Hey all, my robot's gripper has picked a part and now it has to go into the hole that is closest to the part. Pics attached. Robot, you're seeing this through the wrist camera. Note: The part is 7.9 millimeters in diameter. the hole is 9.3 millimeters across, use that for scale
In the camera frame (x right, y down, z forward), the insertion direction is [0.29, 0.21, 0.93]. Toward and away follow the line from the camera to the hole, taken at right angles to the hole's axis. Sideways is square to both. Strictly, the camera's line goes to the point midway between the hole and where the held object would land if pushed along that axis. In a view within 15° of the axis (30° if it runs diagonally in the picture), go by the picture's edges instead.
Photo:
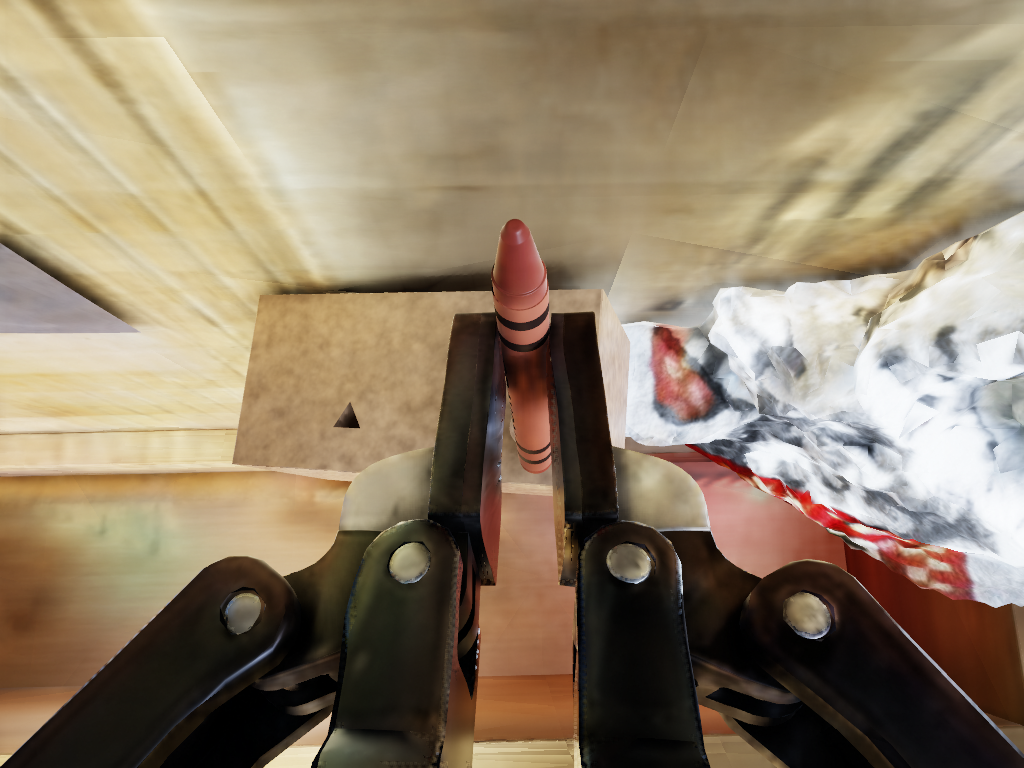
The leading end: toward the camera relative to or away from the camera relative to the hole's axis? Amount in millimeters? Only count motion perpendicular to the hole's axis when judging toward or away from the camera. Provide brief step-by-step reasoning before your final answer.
Leading end at [536, 459], hole at [528, 426]
Gap along the axis ≈ 3.5 mm
Pushed straight in, it lands at [539, 460]
Its miss has a component of 25.8 px toward the camera
Scale that way ≈ 4.03 px/mm
Offset = 25.8 / 4.03 = 6.4 mm
=> Toward, 6.4 mm
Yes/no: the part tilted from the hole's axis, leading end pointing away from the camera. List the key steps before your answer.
Leading end at [536, 459]
50 mm back along its center line: [526, 360]
If it were straight, that would be at [457, 424]
The difference has a component of 27.0 px toward the camera
At about 5.57 px/mm, that's 27.0 / 5.57 = 4.8 mm
Its rear end leans asin(4.8 / 50) = 6° that way, so its leading end points away from the camera
=> Yes
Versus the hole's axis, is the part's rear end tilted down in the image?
No
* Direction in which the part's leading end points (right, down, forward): [0.06, 0.43, 0.90]
